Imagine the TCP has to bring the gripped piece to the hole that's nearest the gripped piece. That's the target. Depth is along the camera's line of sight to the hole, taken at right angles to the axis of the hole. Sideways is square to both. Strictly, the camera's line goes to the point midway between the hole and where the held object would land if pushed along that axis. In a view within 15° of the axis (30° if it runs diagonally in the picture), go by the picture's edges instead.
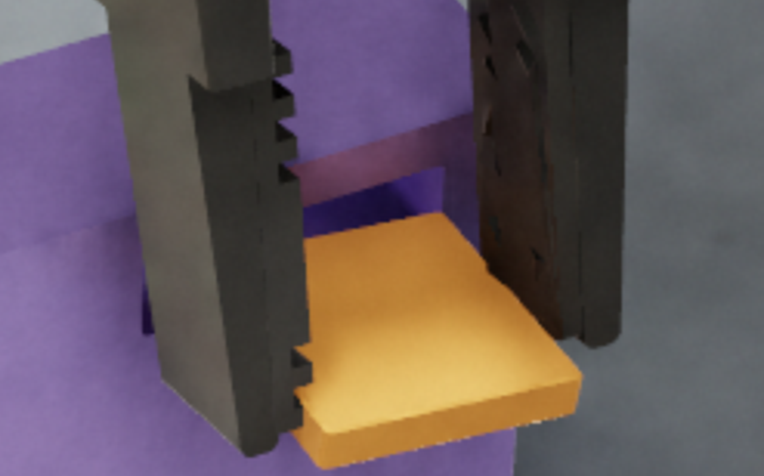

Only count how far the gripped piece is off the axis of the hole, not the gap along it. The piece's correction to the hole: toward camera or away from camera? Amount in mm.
Away from camera, 1.3 mm.
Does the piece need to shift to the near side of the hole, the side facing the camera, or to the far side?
far
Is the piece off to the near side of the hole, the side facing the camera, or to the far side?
near
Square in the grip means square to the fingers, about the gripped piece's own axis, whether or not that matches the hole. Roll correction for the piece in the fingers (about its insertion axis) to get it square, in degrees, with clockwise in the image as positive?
-6.0°
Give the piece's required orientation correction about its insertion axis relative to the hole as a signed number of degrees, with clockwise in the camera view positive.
-6.9°
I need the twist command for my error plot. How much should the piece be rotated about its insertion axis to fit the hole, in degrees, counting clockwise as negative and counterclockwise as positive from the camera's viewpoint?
6.9°
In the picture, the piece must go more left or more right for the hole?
More left
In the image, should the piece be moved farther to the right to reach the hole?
No
